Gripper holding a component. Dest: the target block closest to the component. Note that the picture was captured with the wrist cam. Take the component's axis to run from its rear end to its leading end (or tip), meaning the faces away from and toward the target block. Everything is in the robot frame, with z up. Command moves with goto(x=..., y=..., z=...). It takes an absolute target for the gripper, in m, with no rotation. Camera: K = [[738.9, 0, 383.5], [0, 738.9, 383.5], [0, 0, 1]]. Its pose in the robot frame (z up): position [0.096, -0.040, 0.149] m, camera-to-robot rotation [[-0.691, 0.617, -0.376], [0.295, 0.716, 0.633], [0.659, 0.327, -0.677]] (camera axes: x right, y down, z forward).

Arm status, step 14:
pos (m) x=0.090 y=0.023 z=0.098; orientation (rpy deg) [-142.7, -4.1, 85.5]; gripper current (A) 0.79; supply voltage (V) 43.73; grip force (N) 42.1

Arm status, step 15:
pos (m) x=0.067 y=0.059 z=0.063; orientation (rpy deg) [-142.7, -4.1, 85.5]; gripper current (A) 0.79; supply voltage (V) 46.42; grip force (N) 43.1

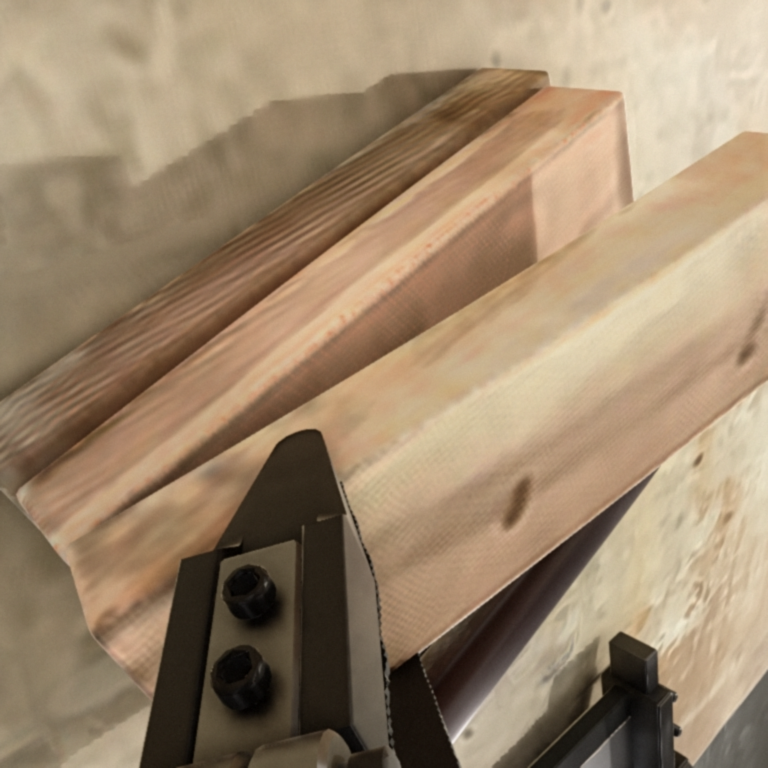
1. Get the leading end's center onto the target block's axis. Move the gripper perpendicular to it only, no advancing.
goto(x=0.067, y=0.057, z=0.063)
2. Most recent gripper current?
0.79 A
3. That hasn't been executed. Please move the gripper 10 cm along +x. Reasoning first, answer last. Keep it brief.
Now at x=0.067 y=0.059 z=0.063
Move by x=0.100 y=0.000 z=0.000
x: 0.067 + 0.100 = 0.167
y: 0.059 + 0.000 = 0.059
z: 0.063 + 0.000 = 0.063
=> goto(x=0.167, y=0.059, z=0.063)
